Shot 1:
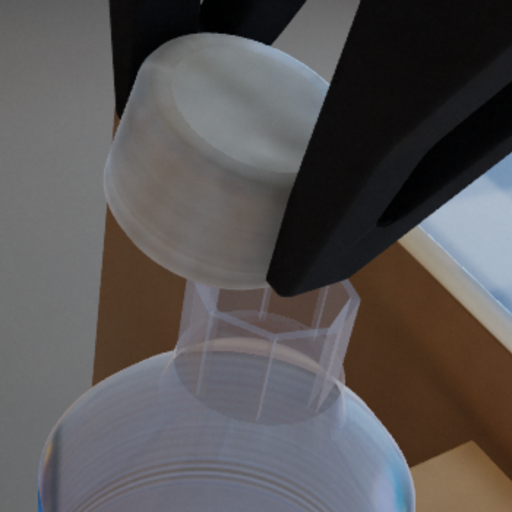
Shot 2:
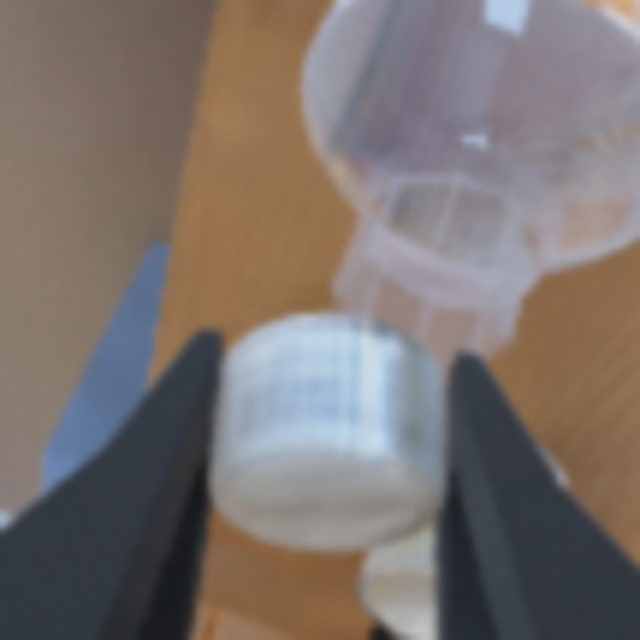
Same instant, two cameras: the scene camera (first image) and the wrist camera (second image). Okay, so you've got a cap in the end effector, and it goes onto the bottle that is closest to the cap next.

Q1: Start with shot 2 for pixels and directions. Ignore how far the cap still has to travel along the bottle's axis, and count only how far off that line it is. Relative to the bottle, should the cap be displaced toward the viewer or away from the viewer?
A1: Toward the viewer
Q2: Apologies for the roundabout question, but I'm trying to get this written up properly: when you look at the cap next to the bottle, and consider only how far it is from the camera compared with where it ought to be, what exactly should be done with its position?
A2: Move it closer to the camera
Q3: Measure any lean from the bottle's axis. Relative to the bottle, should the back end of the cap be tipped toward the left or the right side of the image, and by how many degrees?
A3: Toward the left side, 15 degrees
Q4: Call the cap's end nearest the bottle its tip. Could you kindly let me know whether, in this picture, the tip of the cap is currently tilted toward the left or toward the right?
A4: The tip is tilted toward the left.
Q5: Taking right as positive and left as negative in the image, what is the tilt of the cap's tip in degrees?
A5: -15°
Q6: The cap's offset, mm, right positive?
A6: -8 mm
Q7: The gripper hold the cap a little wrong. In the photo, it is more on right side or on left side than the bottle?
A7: Left side
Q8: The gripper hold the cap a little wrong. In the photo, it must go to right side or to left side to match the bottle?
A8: Right side
